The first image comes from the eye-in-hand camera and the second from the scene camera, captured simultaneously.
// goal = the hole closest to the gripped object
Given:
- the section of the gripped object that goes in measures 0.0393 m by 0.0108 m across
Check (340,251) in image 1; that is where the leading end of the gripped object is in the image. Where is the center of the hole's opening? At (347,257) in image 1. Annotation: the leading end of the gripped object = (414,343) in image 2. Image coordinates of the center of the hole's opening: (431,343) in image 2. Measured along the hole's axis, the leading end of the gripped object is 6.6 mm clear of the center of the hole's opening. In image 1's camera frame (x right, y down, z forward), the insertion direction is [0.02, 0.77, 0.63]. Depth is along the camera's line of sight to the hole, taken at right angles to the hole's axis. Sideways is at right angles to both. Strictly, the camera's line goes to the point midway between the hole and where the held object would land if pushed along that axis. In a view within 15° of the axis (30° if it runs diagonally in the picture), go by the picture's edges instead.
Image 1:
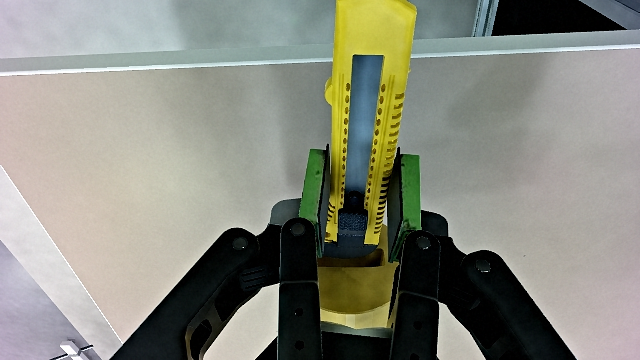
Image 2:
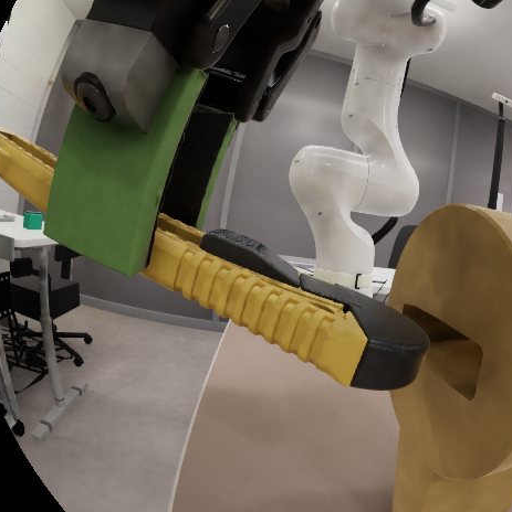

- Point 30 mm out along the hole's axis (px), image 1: (348,220)
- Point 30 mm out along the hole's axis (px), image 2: (312,340)
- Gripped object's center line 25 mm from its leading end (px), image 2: (313,314)
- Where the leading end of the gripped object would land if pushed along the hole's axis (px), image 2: (439,343)
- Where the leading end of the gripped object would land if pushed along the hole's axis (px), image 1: (340,259)
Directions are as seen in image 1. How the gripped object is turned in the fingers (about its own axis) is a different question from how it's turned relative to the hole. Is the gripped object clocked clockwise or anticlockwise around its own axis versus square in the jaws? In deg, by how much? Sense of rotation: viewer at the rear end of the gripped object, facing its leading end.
2° anticlockwise
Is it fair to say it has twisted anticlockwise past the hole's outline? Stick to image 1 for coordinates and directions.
No
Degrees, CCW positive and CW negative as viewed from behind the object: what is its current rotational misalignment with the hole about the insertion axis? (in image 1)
-4°
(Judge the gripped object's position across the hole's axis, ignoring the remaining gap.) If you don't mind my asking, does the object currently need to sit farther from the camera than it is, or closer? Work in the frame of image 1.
farther
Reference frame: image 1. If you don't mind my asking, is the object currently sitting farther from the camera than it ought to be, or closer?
closer
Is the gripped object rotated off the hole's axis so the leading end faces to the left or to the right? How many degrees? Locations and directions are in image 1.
0°
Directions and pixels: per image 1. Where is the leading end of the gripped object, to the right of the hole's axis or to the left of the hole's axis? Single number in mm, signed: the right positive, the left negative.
-4
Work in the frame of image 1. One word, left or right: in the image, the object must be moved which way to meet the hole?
right
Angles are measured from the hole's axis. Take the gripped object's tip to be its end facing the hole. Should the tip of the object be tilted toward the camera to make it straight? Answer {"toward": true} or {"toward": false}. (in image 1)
{"toward": true}
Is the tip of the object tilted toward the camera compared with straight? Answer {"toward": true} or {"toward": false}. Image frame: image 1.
{"toward": false}
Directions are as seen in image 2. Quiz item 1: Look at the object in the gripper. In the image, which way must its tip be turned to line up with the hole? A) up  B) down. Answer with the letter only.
A
